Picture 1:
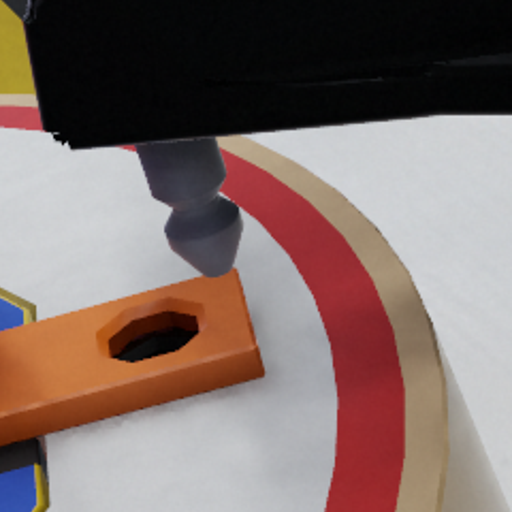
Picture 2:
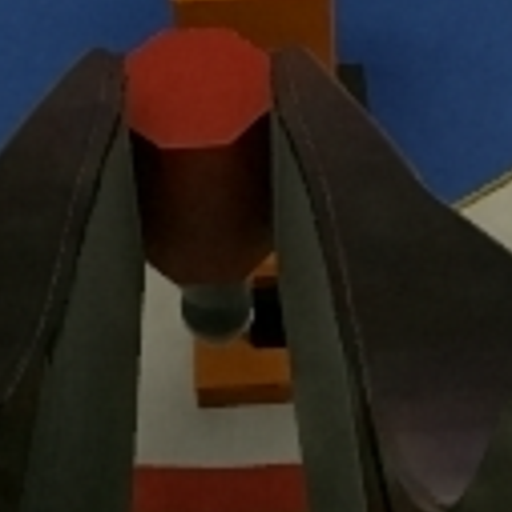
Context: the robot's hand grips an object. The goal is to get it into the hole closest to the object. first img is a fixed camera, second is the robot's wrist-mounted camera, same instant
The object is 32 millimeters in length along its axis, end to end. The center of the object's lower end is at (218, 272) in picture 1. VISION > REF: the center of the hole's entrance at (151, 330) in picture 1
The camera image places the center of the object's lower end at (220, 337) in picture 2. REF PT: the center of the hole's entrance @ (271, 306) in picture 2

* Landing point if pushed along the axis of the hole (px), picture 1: (237, 333)
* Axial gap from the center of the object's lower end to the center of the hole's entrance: 5.8 mm
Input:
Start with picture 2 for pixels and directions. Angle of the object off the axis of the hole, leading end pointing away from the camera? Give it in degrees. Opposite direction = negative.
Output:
-1.3
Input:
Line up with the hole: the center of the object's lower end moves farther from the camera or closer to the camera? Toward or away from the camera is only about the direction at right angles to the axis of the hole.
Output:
Farther
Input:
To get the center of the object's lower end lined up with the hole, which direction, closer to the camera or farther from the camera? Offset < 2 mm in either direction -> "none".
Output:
Farther
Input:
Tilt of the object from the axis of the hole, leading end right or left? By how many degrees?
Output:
Right, 0.3°
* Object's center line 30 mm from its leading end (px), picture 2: (195, 98)
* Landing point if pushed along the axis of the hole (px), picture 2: (224, 376)
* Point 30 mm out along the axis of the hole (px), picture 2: (256, 84)
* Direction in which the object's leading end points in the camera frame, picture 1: [0.36, 0.85, 0.39]
